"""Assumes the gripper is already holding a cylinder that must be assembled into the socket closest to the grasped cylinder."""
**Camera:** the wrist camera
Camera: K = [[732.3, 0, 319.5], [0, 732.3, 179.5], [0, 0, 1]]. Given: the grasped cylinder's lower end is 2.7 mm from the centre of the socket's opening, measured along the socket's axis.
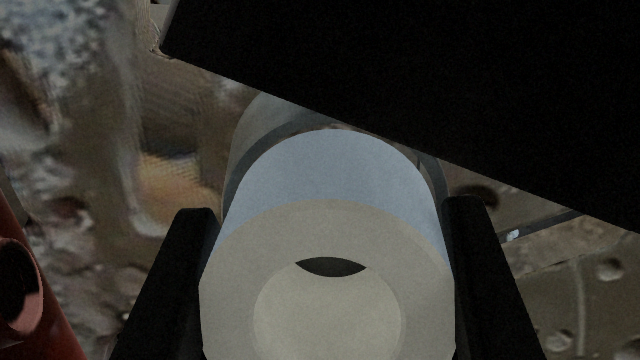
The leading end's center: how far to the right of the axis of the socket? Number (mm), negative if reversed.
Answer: -0.6
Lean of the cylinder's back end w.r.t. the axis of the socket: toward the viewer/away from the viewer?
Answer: toward
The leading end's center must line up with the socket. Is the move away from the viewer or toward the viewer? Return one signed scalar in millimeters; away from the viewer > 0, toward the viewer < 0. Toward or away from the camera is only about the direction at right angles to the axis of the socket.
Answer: 0.2
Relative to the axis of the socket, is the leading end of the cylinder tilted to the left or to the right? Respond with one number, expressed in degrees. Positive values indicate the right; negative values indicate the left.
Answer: 3.7
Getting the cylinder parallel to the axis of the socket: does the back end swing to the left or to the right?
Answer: right
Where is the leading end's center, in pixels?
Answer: (333, 224)
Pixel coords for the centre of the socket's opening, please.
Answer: (336, 216)
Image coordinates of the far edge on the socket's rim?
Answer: (344, 298)
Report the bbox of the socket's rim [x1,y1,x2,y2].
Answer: [235, 123, 436, 298]
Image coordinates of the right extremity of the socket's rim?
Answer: (437, 206)
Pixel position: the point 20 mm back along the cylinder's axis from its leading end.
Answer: (329, 280)
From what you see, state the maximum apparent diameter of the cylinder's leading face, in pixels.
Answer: 202 px
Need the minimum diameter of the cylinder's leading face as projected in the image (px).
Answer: 184 px
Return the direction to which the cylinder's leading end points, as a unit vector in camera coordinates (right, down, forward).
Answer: [0.04, -0.35, 0.93]
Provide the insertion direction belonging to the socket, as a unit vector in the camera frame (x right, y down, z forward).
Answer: [-0.03, -0.46, 0.89]
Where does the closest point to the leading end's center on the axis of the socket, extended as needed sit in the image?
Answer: (337, 224)
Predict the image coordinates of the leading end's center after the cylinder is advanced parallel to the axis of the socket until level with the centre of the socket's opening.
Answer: (332, 216)
